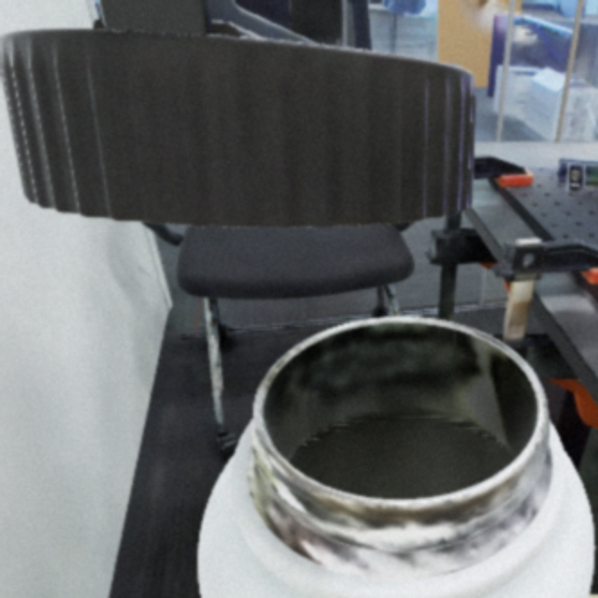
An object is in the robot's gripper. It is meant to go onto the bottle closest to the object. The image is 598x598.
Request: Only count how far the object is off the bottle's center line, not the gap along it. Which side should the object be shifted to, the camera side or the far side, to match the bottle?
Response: The camera side, 11.9 mm.
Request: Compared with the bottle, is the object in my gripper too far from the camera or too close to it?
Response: It's too far from the camera.
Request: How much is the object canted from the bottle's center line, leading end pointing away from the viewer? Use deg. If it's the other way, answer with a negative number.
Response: -13.5
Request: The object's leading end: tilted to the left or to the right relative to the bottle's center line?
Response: Left
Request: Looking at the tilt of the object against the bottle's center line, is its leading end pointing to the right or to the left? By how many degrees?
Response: Left, 2.0°
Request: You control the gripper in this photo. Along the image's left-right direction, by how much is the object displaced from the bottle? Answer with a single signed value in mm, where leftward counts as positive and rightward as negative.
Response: +21.6 mm
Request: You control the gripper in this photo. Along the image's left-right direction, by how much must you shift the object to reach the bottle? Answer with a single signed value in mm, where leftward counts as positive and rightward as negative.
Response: -21.6 mm
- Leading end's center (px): (272, 194)
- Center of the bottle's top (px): (404, 391)
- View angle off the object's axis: 83.3°
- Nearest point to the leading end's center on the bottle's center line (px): (405, 219)
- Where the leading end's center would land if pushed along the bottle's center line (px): (294, 363)
